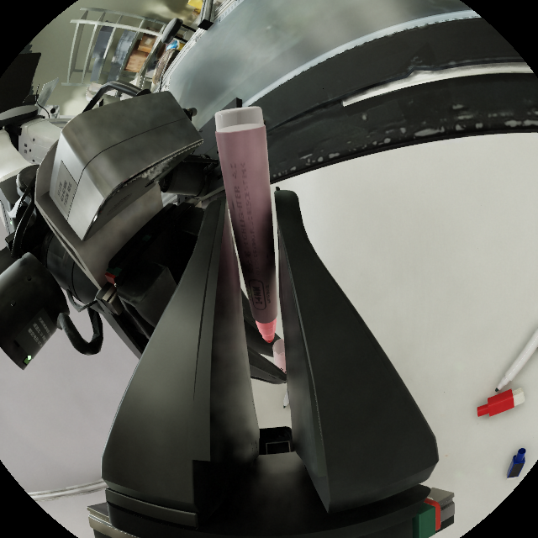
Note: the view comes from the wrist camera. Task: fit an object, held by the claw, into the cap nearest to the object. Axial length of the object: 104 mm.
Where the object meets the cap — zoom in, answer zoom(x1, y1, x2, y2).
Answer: zoom(220, 290, 320, 390)
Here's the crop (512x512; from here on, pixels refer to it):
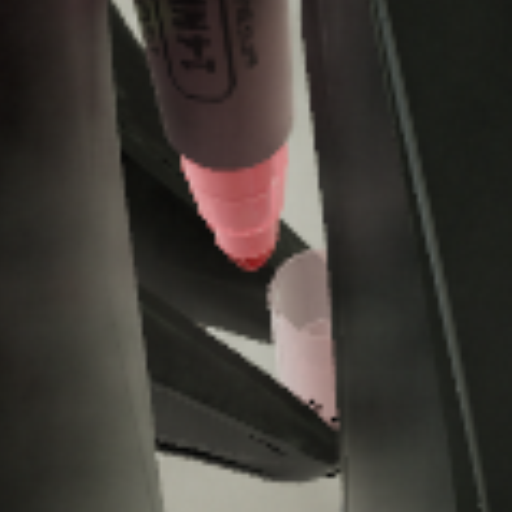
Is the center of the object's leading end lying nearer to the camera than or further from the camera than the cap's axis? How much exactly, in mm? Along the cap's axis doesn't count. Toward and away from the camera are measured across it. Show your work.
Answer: Leading end at (249, 263), cap at (322, 293)
Gap along the axis ≈ 18.5 mm
Pushed straight in, it lands at (261, 336)
Its miss has a component of 36.0 px nearer to the camera
Scale that way ≈ 7.56 px/mm
Offset = 36.0 / 7.56 = 4.8 mm
So: 4.8 mm nearer
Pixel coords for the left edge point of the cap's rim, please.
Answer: (276, 298)
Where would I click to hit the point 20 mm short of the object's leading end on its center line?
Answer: (234, 160)
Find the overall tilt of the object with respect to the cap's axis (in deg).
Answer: 0
